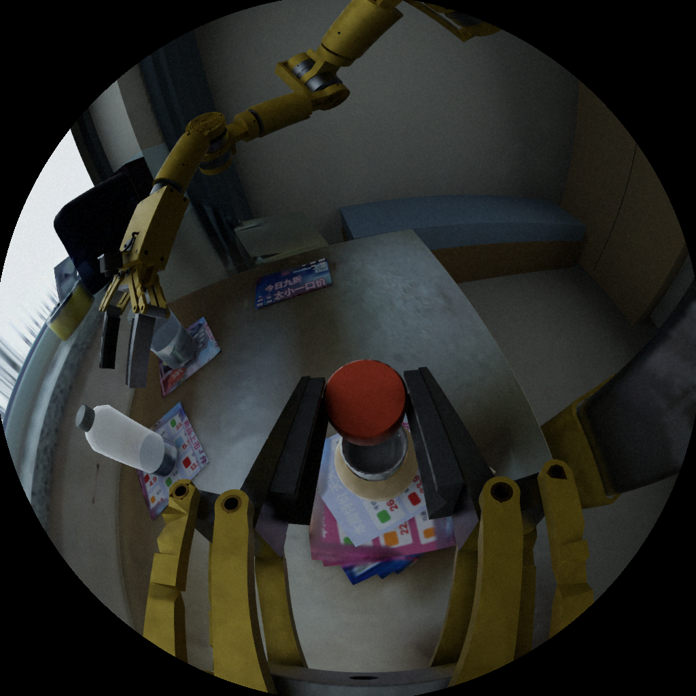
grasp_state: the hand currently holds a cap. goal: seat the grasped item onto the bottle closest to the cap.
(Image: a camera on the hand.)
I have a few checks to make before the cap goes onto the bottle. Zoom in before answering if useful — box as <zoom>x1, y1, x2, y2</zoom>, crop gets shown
<zoom>280, 320, 470, 510</zoom>
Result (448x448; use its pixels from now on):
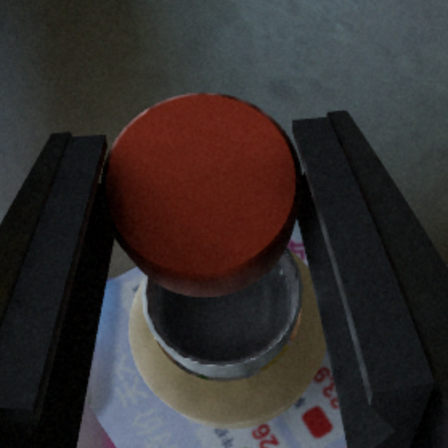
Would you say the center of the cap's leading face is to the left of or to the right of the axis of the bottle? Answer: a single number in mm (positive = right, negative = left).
0.0
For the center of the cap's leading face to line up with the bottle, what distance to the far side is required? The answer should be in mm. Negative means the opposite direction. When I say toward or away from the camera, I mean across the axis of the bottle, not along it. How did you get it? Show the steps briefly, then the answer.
Leading end at x=206, y=209, bottle at x=221, y=291
Gap along the axis ≈ 5.6 mm
Pushed straight on, it lands at x=207, y=218
Its miss has a component of 74.3 px to the far side
Scale that way ≈ 4.13 px/mm
Offset = 74.3 / 4.13 = 18.0 mm
Final answer: -18.0
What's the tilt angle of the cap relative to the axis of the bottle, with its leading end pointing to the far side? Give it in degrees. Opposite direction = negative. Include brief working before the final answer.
If it were straight, the cap would be seen about 22° from end-on
It's seen about 18° from end-on
Its tail end leans 22 - 18 = 4° to the near side, so its leading end points to the far side
Final answer: +4
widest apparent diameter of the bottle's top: 163 px
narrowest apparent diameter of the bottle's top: 152 px
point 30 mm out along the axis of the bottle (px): x=214, y=251
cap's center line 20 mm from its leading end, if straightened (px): x=198, y=172
